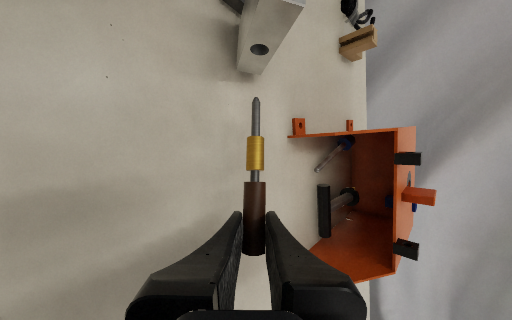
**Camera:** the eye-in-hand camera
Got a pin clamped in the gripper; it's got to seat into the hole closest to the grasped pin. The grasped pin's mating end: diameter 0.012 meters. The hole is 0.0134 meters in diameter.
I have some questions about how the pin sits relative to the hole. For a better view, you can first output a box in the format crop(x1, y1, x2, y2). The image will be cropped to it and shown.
crop(160, 0, 310, 150)
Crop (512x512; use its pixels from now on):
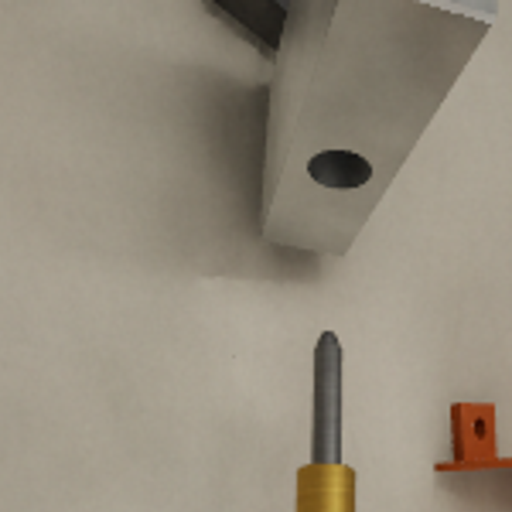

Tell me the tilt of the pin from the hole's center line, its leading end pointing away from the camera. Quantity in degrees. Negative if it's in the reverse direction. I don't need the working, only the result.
+8

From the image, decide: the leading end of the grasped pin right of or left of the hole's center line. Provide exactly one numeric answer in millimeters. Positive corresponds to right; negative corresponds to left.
+0.1

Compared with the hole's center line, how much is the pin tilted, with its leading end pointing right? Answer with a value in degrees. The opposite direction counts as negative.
-3

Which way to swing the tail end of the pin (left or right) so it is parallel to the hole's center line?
Left

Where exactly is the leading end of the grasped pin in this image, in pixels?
x=328, y=333

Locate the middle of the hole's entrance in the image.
x=339, y=170

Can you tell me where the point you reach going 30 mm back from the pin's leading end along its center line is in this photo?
x=326, y=474

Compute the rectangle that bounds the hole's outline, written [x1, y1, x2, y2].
[307, 149, 371, 189]

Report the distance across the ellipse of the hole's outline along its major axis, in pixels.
64 px

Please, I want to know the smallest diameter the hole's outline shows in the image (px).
39 px

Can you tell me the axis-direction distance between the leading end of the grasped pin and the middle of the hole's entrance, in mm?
34.1 mm

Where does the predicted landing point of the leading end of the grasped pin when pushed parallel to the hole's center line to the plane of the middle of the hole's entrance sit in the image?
x=340, y=170

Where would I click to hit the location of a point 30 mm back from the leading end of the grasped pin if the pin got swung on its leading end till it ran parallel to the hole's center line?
x=318, y=478

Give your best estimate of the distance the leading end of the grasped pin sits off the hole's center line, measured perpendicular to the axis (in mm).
0.1 mm
